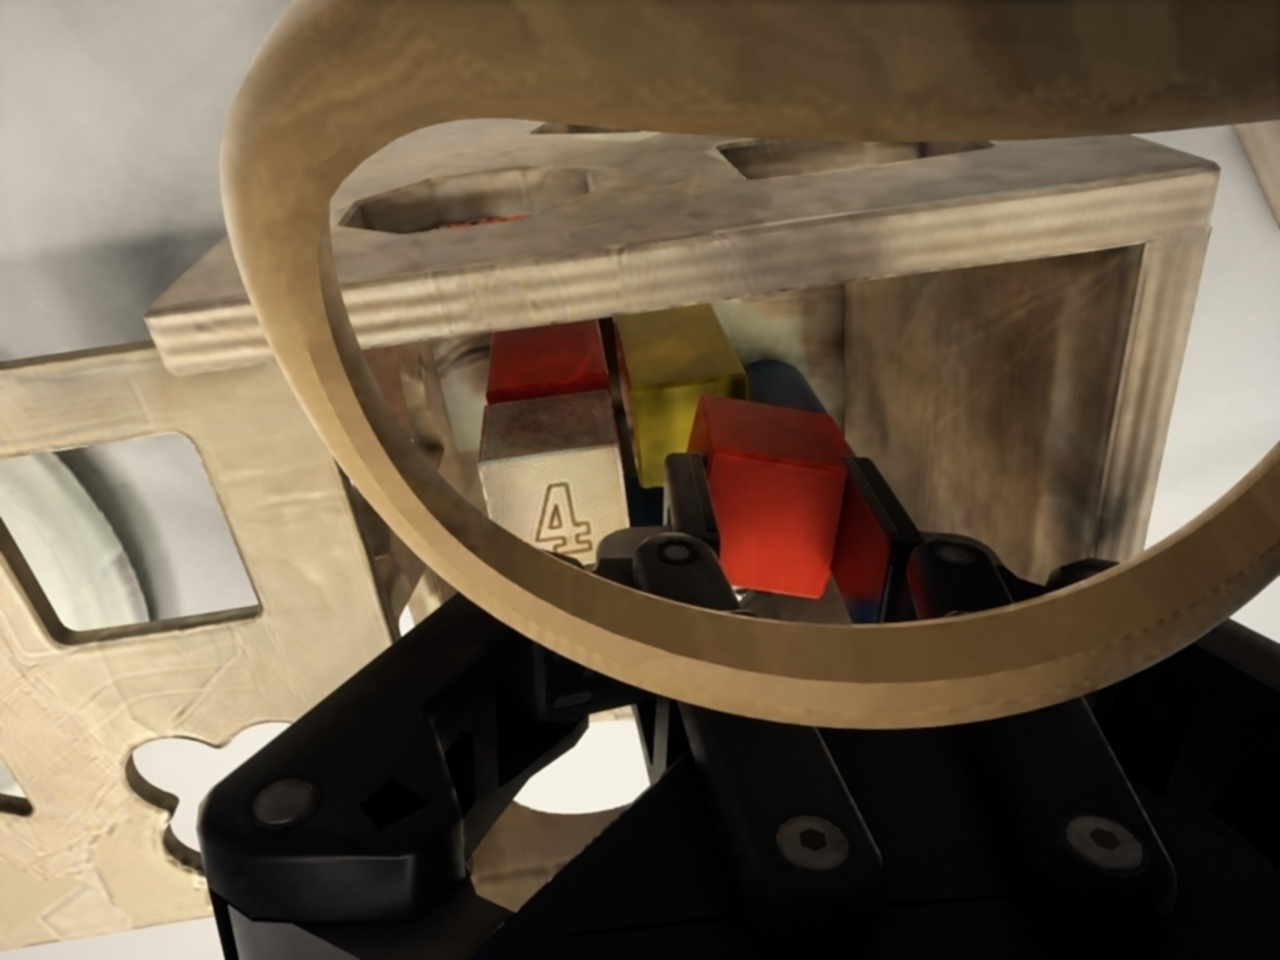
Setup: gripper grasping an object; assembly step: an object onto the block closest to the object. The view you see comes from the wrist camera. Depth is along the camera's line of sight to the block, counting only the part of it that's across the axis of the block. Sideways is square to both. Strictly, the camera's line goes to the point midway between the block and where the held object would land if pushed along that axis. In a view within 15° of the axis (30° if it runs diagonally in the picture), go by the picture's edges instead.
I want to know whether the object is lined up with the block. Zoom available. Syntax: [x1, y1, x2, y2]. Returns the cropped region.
[570, 220, 920, 570]
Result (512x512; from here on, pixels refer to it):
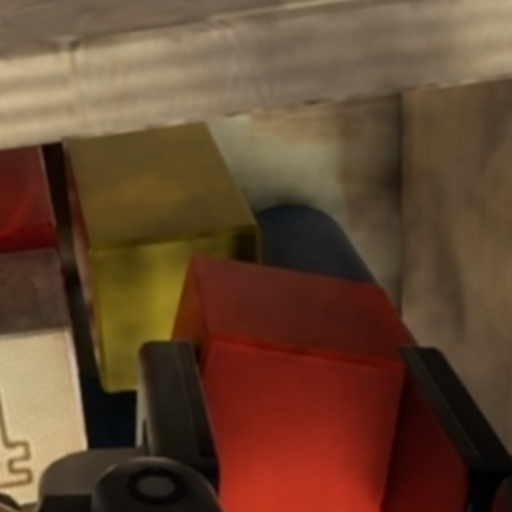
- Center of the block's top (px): [180, 313]
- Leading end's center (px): [264, 356]
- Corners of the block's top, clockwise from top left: [87, 246], [262, 224], [266, 376], [102, 397]
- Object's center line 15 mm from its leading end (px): [277, 406]
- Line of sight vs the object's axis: 27.7°
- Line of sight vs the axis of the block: 29.0°
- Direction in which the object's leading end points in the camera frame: [-0.02, -0.46, 0.89]
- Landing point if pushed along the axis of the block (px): [231, 280]
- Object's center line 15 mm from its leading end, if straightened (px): [286, 410]

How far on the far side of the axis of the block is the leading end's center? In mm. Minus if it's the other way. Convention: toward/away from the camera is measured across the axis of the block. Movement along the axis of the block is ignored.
-2.4

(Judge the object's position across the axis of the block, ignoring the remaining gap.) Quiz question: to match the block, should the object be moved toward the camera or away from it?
Away from it

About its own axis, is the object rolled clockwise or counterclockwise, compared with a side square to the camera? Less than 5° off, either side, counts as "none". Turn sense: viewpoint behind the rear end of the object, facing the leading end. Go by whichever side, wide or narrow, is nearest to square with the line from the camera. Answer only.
Clockwise

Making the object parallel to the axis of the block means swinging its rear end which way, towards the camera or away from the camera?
Away

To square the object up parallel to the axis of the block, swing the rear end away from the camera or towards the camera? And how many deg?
4.3° away

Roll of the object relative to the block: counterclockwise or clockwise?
Clockwise

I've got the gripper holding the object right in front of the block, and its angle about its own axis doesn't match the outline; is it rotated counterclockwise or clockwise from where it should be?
It's rotated 16.0° clockwise from where it should be.

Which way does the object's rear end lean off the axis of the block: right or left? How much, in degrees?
3.7° left

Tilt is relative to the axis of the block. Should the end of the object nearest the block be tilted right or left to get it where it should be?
left

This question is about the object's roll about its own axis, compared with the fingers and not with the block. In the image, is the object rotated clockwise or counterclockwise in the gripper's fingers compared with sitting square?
clockwise

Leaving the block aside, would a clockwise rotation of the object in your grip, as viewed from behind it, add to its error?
Yes
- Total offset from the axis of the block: 10.1 mm
